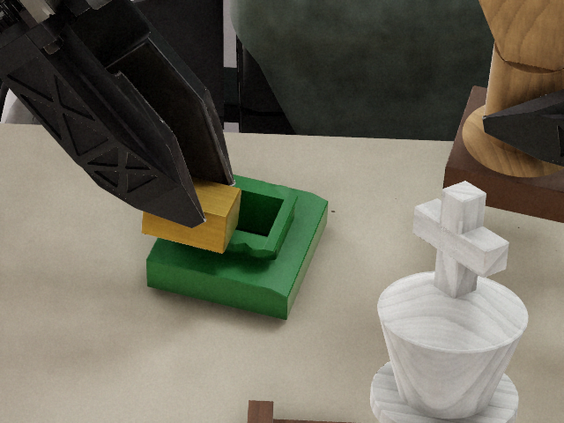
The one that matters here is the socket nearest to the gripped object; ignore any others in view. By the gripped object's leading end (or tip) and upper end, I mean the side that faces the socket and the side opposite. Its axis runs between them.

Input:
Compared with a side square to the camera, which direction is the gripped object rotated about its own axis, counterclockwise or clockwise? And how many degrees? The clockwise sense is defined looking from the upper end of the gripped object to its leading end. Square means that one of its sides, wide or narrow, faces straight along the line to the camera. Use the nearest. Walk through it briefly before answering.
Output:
Across its leading end, its midline runs from [148, 219] to [230, 240]
Square to the camera, that would run from [146, 225] to [232, 233]
So it's rolled about 14° clockwise
Final answer: Clockwise, 14°
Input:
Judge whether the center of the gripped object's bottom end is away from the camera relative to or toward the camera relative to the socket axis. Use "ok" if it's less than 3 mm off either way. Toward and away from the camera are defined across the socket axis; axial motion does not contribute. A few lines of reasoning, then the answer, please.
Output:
Leading end at [189, 229], socket at [233, 208]
Gap along the axis ≈ 2.4 mm
Pushed straight in, it lands at [189, 235]
Its miss has a component of 27.0 px toward the camera
Scale that way ≈ 2.28 px/mm
Offset = 27.0 / 2.28 = 11.8 mm
Final answer: Toward
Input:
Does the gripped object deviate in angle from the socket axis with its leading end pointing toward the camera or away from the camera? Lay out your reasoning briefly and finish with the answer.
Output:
If it were straight, the gripped object would be seen about 46° from end-on
It's seen about 52° from end-on
Its upper end leans 52 - 46 = 6° away from the camera, so its leading end points toward the camera
Final answer: Toward
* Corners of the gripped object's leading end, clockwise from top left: [156, 204], [238, 224], [223, 255], [139, 234]
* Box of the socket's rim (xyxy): [181, 180, 284, 237]
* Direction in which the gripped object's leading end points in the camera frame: [-0.10, 0.79, 0.61]
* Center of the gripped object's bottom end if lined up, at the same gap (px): [233, 202]
